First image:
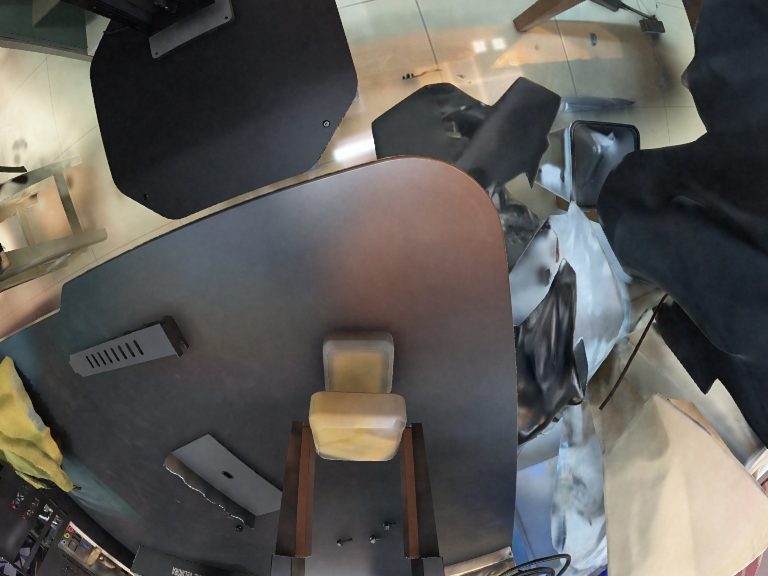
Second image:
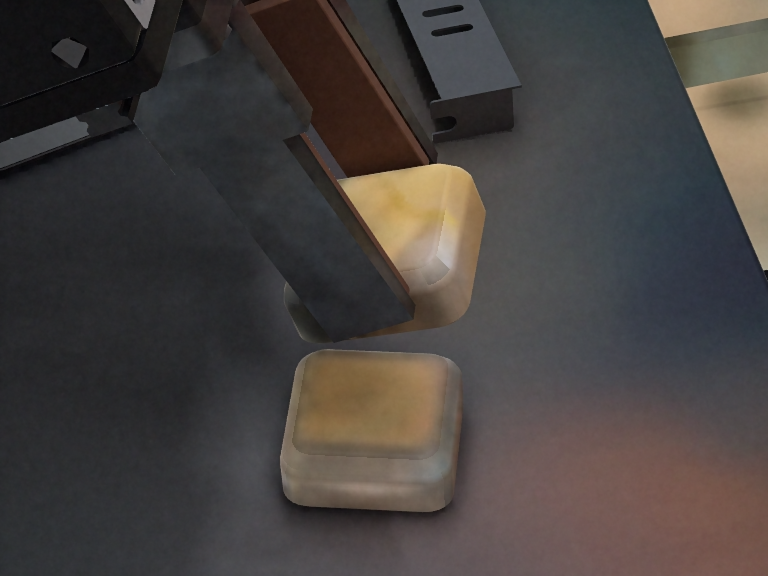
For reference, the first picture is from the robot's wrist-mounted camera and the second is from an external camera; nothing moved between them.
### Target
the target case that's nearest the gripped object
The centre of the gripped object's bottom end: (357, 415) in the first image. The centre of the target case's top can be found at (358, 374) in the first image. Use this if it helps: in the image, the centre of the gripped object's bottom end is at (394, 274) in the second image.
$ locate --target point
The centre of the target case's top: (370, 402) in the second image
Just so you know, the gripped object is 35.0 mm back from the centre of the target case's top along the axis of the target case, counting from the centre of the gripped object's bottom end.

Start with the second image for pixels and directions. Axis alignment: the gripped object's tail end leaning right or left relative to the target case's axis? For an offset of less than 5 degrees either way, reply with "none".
left

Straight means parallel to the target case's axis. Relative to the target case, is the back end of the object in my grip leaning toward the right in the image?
No

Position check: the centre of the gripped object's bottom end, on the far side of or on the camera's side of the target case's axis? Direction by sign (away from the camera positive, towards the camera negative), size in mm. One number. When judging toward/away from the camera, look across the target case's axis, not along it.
-0.9

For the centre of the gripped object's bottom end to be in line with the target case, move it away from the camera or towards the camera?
away

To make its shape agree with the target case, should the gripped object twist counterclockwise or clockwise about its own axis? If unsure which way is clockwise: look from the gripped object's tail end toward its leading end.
counterclockwise

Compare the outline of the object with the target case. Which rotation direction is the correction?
Counterclockwise

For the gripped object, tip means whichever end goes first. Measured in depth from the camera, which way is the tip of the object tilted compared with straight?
Toward the camera

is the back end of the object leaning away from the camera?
yes

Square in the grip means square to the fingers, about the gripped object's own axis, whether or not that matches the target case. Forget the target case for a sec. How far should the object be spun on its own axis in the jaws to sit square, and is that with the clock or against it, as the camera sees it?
2 degrees against the clock

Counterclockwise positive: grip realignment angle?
+2°
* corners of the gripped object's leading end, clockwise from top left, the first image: (310, 388), (406, 391), (395, 435), (316, 433)
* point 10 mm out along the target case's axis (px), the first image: (358, 387)
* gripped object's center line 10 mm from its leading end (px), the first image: (356, 438)
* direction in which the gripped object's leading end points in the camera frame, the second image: [0.32, 0.70, 0.63]
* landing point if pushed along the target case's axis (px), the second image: (403, 403)
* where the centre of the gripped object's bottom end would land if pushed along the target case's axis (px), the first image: (358, 363)
